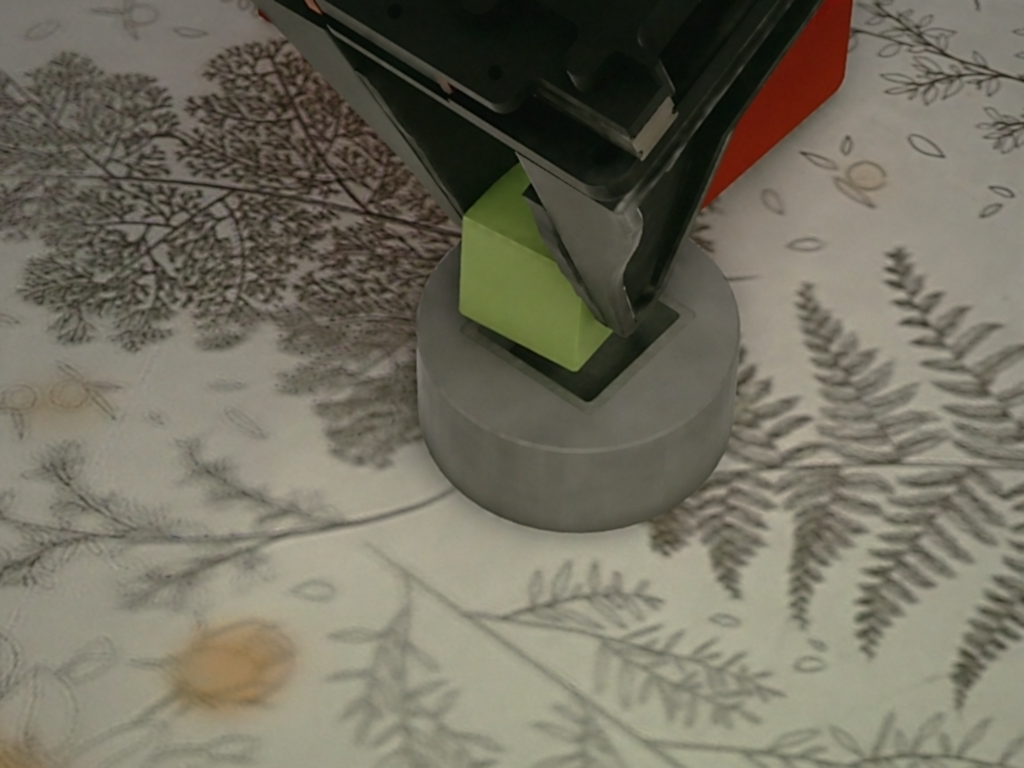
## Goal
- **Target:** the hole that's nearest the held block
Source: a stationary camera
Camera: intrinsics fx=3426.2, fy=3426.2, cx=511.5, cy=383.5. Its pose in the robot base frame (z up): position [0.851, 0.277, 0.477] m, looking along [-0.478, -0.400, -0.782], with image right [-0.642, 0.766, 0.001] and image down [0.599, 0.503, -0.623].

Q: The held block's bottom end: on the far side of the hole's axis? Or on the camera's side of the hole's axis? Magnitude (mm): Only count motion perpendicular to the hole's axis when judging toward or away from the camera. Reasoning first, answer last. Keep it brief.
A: Bottom at (554, 302), hole at (578, 322)
Gap along the axis ≈ 1.6 mm
Pushed straight in, it lands at (554, 307)
Its miss has a component of 14.0 px away from the camera
Scale that way ≈ 4.34 px/mm
Offset = 14.0 / 4.34 = 3.2 mm
Answer: far side, 3.2 mm
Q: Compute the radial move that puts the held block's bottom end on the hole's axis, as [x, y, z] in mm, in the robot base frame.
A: [-0.1, 5.3, 0.0]
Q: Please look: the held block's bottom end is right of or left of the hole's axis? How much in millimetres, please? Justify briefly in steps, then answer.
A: Bottom at (554, 302), hole at (578, 322)
Gap along the axis ≈ 1.6 mm
Pushed straight in, it lands at (554, 307)
Its miss has a component of 23.7 px left
Scale that way ≈ 5.65 px/mm
Offset = 23.7 / 5.65 = 4.2 mm
Answer: left, 4.2 mm
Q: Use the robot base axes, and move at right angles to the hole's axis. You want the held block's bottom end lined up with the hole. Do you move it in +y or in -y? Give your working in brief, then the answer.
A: Move right ≈ 4.2 mm, along [-0.62, 0.78, 0.00]
Move away from the camera ≈ -3.2 mm, along [-0.78, -0.62, 0.00]
y: 4.2 × 0.78 + -3.2 × -0.62 = 5.3 mm
Answer: +y
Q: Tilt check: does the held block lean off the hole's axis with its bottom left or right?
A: left
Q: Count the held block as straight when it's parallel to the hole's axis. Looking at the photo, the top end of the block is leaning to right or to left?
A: right
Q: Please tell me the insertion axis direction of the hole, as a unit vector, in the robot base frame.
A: [0.00, 0.00, -1.00]
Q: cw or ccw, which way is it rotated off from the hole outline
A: ccw
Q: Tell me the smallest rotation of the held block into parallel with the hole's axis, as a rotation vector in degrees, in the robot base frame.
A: [0, 4, 0]
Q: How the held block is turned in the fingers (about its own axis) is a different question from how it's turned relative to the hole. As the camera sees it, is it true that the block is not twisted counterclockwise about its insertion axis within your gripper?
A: No
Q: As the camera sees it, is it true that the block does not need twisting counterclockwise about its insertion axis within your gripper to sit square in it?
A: Yes
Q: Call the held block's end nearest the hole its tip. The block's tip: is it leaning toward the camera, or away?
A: toward
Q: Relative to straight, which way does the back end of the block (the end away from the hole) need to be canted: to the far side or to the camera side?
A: Camera side
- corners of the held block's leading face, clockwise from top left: (534, 231), (652, 290), (576, 375), (456, 314)
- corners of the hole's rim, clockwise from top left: (473, 329), (568, 243), (682, 315), (588, 404)
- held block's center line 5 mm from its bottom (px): (556, 282)
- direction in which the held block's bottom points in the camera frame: [-0.04, 0.66, 0.75]
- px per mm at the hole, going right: 5.7
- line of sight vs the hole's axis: 40 degrees
